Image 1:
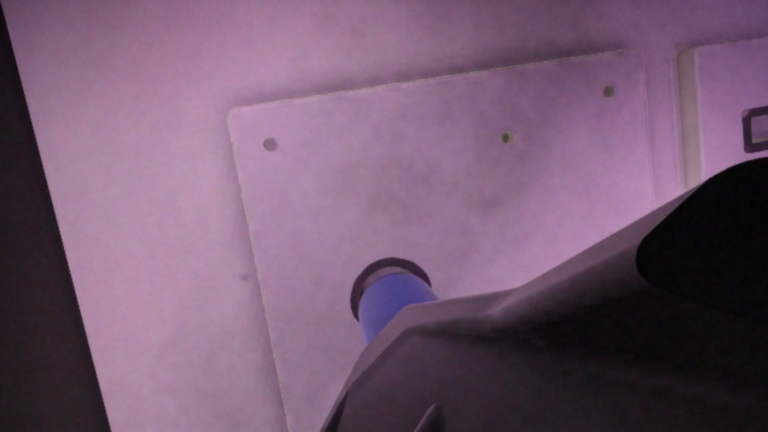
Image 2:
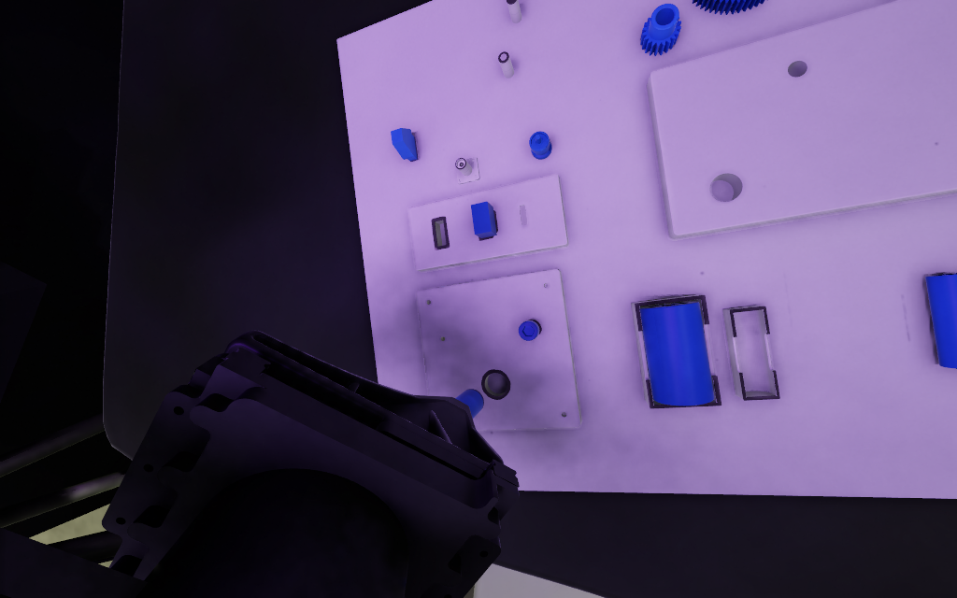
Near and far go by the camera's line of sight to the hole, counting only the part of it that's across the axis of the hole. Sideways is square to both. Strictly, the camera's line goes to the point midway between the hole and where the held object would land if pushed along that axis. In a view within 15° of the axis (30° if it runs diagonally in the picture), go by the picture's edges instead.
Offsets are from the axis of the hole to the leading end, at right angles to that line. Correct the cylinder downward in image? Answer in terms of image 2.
No
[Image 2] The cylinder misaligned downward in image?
Yes
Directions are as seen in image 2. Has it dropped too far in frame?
Yes
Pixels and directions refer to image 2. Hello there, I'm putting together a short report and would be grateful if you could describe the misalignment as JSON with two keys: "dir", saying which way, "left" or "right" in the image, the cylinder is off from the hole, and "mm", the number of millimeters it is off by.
{"dir": "left", "mm": 7.5}
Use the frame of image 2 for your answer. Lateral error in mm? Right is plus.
-7.5 mm
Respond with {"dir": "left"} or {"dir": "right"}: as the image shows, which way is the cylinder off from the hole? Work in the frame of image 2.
{"dir": "left"}
